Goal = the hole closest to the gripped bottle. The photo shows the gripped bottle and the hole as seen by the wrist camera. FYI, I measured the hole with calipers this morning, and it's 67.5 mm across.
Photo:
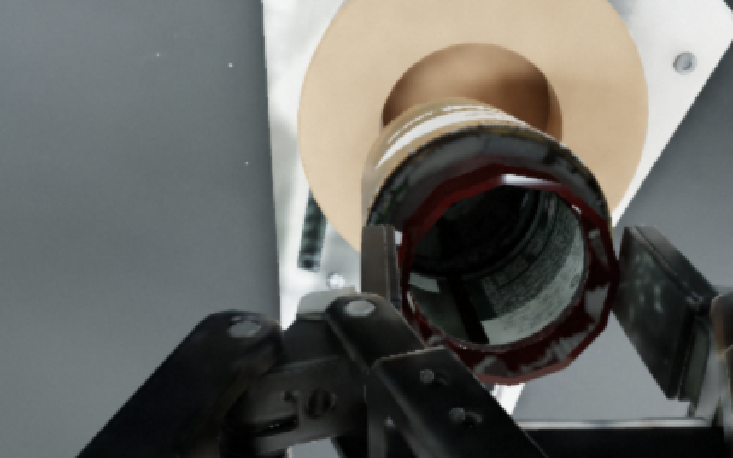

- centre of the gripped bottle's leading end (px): (448, 187)
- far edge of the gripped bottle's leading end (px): (461, 265)
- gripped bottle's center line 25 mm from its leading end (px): (457, 201)
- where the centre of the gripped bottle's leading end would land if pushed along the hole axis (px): (447, 171)

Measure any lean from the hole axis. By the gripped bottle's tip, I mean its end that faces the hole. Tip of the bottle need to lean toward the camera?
Yes

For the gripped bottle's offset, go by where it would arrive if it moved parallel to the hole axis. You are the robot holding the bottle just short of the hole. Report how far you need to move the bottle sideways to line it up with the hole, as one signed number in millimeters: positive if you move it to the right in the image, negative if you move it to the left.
+10 mm

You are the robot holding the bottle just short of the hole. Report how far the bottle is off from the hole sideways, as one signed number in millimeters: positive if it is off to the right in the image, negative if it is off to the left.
-10 mm

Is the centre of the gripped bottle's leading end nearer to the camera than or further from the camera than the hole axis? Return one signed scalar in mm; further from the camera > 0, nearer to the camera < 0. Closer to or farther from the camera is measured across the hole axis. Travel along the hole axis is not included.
12

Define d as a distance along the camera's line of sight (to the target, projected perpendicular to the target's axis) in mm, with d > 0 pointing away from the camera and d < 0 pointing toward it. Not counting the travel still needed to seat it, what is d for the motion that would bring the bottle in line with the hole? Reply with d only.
-12

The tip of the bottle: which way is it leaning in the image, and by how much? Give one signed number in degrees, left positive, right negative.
6°

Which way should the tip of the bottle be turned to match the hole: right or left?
Right
